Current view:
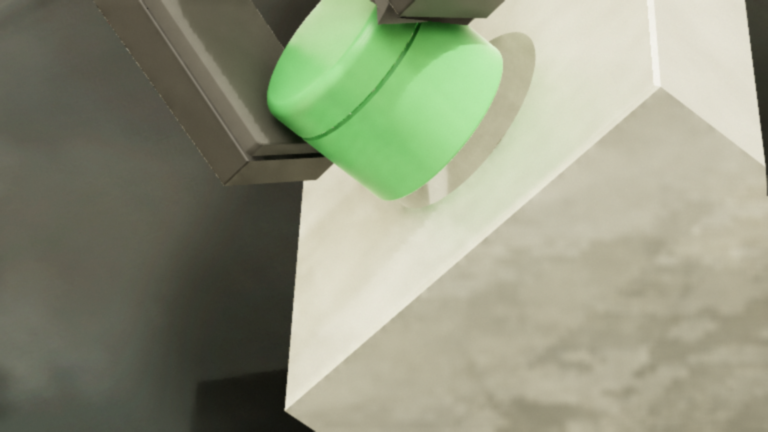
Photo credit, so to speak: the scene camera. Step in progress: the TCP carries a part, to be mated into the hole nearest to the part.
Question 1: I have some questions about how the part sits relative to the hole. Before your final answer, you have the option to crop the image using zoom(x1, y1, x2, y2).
zoom(240, 0, 570, 330)
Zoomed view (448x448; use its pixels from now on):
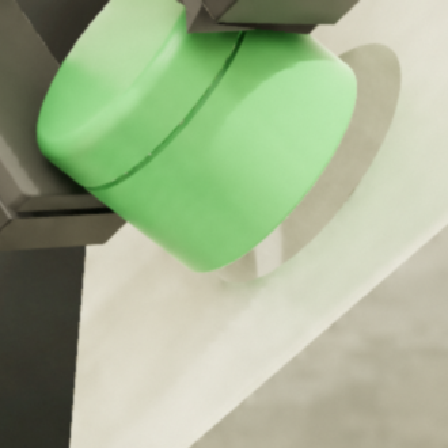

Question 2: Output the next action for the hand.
Swing the part's tail end 2 deg down in the image and 2 deg closer to the camera, pivoting on its leading end. Move the part 3.2 mm up in the image. Then guide it straight in.

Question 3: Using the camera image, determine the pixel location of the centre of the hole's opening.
(303, 162)

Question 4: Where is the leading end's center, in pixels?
(270, 169)

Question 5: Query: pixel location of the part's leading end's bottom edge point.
(189, 270)

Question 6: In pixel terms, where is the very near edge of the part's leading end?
(306, 196)

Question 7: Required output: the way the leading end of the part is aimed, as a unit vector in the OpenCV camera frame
[0.74, 0.58, 0.35]

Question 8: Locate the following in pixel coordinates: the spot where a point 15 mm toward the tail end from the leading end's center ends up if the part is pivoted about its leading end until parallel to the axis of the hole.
(178, 102)

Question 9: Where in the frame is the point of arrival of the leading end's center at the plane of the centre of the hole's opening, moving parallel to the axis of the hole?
(288, 183)

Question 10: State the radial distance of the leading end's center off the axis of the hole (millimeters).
3.2
